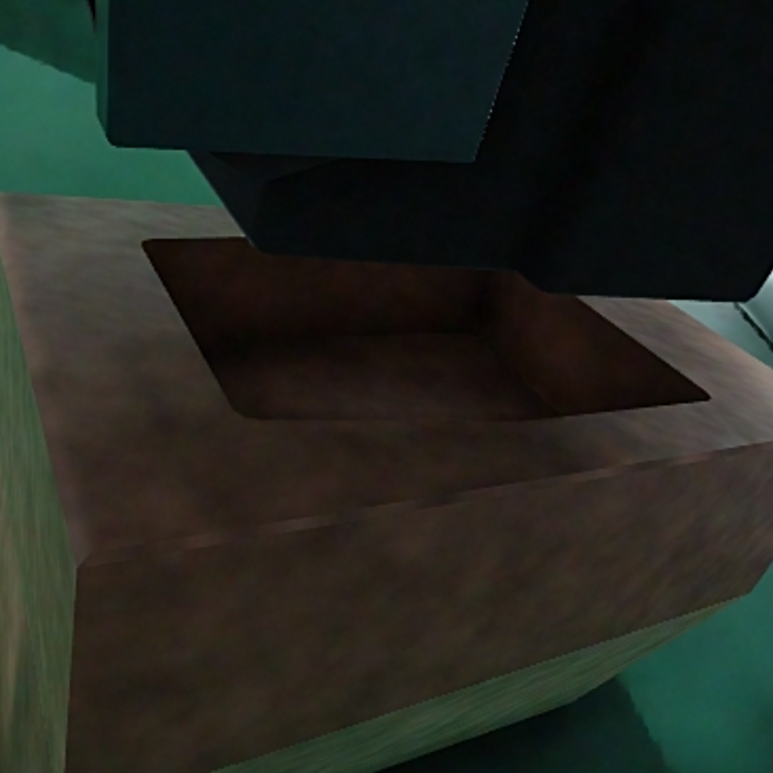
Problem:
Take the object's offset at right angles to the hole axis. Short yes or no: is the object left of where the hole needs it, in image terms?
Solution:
Yes

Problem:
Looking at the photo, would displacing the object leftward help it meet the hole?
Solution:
No

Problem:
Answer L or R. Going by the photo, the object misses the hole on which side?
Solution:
L

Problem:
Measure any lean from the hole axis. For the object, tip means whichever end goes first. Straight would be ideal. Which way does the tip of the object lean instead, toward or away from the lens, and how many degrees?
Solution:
Away from the lens, 2°

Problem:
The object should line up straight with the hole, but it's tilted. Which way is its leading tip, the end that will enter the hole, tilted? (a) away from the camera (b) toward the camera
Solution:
a

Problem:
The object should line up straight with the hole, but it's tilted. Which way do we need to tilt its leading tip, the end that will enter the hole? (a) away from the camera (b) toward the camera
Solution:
b

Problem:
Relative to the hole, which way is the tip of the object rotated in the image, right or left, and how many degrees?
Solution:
Left, 4 degrees

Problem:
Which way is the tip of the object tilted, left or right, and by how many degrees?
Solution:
Left, 4 degrees

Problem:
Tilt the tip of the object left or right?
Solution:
Right

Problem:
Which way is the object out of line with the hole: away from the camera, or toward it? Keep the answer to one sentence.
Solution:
It is out of line toward the camera.

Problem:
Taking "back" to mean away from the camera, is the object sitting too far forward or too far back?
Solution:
too far forward
